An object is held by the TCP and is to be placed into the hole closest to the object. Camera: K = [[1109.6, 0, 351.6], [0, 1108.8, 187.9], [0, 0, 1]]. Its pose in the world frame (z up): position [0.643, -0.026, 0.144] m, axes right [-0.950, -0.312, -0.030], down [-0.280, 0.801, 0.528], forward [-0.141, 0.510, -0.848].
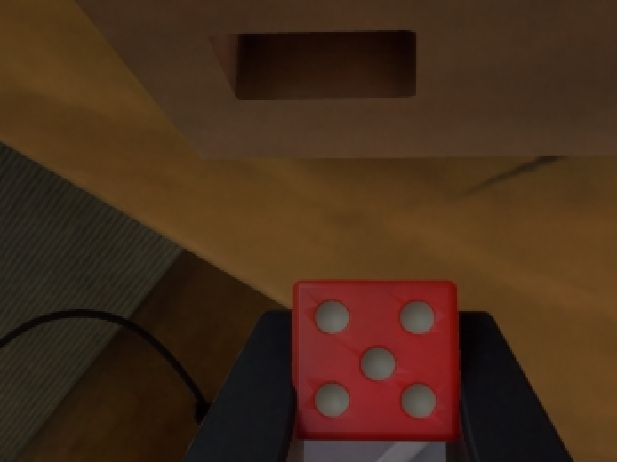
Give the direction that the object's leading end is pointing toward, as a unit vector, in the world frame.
[0.23, -0.68, -0.70]
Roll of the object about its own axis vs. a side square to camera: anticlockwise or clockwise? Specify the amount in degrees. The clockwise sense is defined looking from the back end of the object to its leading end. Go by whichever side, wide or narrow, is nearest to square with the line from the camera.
anticlockwise, 3°
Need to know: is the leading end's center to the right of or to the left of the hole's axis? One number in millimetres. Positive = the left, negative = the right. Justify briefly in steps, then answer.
Leading end at [375, 288], hole at [318, 68]
Gap along the axis ≈ 19.5 mm
Pushed straight in, it lands at [377, 102]
Its miss has a component of 59.3 px to the right
Scale that way ≈ 10.08 px/mm
Offset = 59.3 / 10.08 = 5.9 mm
Final answer: -5.9
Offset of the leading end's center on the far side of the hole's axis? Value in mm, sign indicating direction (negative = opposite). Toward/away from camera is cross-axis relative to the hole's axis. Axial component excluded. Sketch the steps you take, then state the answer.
Leading end at [375, 288], hole at [318, 68]
Gap along the axis ≈ 19.5 mm
Pushed straight in, it lands at [377, 102]
Its miss has a component of 33.1 px further from the camera
Scale that way ≈ 3.41 px/mm
Offset = 33.1 / 3.41 = 9.7 mm
Final answer: 9.7
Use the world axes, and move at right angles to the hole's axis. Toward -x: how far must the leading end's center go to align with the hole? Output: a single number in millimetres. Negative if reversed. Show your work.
Move to the right ≈ -5.9 mm, along [-0.95, -0.30, -0.02]
Move further from the camera ≈ -9.7 mm, along [-0.20, 0.70, -0.69]
x: -5.9 × -0.95 + -9.7 × -0.2 = 7.5 mm
Final answer: -7.5
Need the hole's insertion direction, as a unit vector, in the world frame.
[0.22, -0.65, -0.72]
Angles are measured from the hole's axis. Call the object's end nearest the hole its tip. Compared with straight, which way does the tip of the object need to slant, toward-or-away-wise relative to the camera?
Away from the camera
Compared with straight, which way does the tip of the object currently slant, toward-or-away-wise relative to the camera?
Toward the camera
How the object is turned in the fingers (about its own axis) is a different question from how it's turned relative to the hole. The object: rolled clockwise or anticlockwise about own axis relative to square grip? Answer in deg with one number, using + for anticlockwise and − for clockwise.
4
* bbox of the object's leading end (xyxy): [287, 278, 456, 297]
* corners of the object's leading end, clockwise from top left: [287, 278], [456, 278], [454, 297], [305, 297]
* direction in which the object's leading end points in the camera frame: [0.01, -0.98, 0.22]
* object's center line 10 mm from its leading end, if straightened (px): [374, 390]
